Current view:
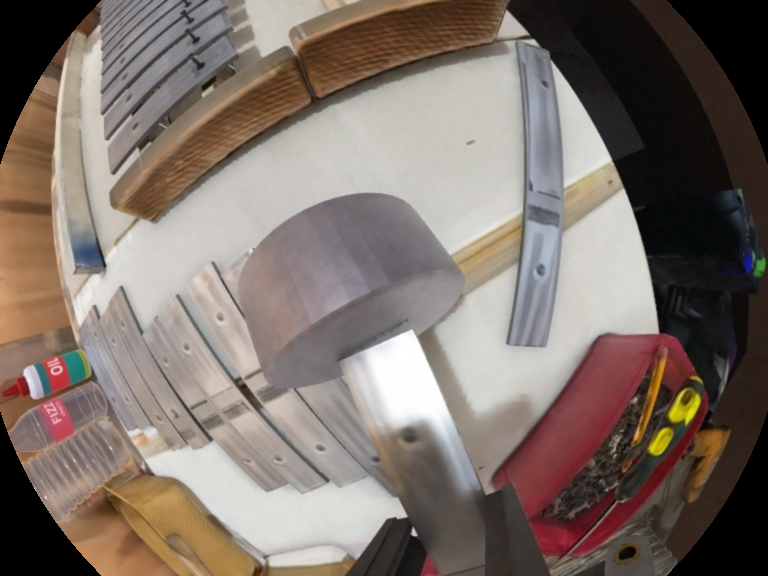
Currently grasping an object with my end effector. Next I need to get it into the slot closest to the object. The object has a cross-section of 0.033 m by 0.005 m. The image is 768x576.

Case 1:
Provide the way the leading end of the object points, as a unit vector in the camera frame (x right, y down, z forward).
[-0.38, -0.88, 0.29]
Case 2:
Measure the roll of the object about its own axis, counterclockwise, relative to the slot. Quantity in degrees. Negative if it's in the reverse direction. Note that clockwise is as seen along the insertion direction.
1
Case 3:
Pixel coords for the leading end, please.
(376, 346)
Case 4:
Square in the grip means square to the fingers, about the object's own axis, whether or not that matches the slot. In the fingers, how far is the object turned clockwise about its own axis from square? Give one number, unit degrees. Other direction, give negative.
5
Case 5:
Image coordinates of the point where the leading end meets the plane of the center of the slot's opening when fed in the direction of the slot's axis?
(372, 339)
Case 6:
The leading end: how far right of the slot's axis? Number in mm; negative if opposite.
0.4
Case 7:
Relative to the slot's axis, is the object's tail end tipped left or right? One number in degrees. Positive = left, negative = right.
6
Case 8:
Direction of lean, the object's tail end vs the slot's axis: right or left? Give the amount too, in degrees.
6° left
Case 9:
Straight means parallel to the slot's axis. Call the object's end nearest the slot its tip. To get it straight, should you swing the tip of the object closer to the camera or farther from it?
farther
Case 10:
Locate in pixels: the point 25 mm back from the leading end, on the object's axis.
(400, 404)
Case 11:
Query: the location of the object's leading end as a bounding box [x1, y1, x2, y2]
[338, 328, 414, 361]
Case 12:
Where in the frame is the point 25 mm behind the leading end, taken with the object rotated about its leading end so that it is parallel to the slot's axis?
(406, 401)
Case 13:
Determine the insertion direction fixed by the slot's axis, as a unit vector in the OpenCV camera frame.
[-0.47, -0.80, 0.38]
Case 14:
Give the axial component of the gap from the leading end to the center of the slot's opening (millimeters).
3.1
